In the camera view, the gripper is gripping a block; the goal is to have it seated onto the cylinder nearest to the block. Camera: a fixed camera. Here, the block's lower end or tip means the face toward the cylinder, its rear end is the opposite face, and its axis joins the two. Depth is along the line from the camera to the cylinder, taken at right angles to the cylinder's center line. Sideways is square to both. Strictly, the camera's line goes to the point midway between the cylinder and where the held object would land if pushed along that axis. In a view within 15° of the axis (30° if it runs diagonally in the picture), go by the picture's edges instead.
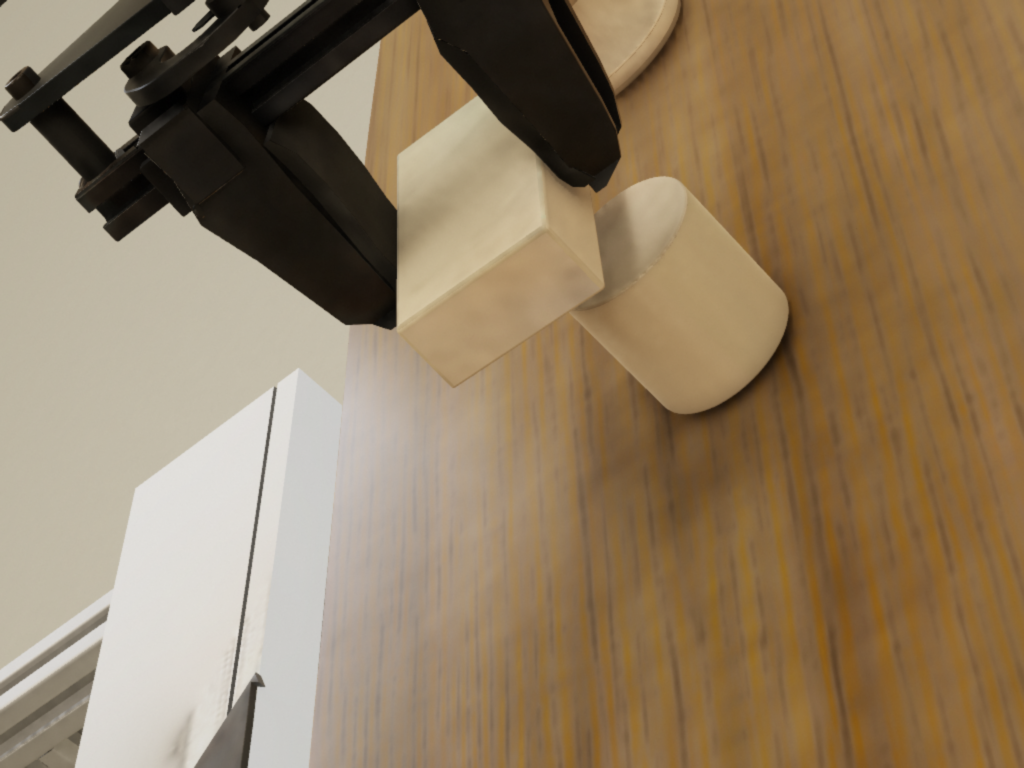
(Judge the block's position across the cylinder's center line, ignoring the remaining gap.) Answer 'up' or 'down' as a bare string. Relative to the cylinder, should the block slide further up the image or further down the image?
up
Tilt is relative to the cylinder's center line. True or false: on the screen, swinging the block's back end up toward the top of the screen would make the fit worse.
True
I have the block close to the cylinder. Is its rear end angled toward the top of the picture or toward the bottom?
Top
